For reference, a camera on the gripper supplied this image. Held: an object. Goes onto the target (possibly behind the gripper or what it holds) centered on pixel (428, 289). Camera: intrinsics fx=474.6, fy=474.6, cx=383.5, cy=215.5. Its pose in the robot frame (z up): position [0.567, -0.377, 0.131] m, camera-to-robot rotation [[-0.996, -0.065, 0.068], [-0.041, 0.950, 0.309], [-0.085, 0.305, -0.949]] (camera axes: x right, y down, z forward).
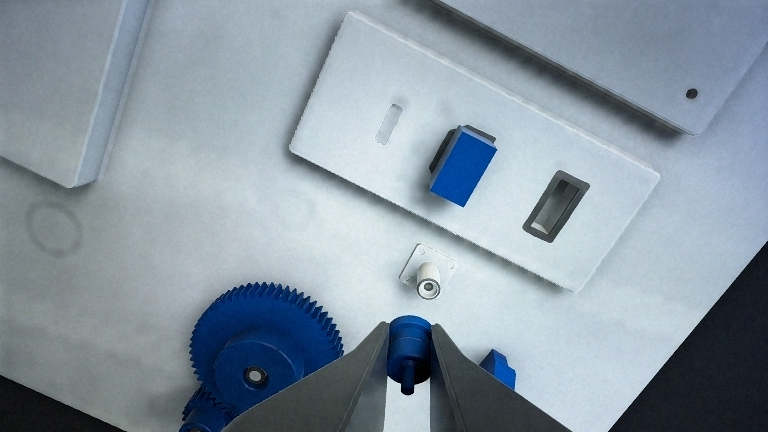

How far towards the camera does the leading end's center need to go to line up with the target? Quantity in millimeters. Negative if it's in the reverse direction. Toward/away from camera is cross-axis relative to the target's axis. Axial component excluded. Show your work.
Leading end at (410, 331), target at (428, 289)
Gap along the axis ≈ 23.9 mm
Pushed straight on, it lands at (412, 295)
Its miss has a component of 6.6 px away from the camera
Scale that way ≈ 2.53 px/mm
Offset = 6.6 / 2.53 = 2.6 mm
=> 2.6
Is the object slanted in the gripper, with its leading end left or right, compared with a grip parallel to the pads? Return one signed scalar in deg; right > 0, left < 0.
0
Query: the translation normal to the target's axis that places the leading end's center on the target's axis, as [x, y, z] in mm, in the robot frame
[-5.6, -2.8, 0.0]
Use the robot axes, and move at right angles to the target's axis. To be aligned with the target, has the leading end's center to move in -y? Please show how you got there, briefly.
Move right ≈ 5.7 mm, along [-1.00, -0.04, 0.00]
Move away from the camera ≈ -2.6 mm, along [-0.04, 1.00, 0.00]
y: 5.7 × -0.04 + -2.6 × 1.0 = -2.8 mm
=> yes
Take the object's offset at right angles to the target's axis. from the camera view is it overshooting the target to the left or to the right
to the left
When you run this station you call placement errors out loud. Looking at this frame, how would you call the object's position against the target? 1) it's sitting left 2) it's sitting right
1
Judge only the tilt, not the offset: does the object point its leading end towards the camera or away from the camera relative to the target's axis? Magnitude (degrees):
15 deg towards
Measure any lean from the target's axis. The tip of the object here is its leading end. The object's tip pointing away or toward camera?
toward
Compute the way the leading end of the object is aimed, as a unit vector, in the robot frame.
[0.01, -0.26, -0.97]
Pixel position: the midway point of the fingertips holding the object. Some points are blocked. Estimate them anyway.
(412, 342)
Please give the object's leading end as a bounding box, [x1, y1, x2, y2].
[386, 314, 434, 347]
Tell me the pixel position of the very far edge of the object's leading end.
(410, 347)
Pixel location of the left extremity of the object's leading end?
(386, 330)
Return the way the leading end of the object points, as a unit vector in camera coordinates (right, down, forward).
[0.08, -0.54, 0.84]
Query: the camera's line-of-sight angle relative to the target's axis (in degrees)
27
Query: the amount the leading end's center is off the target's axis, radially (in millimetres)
6.3
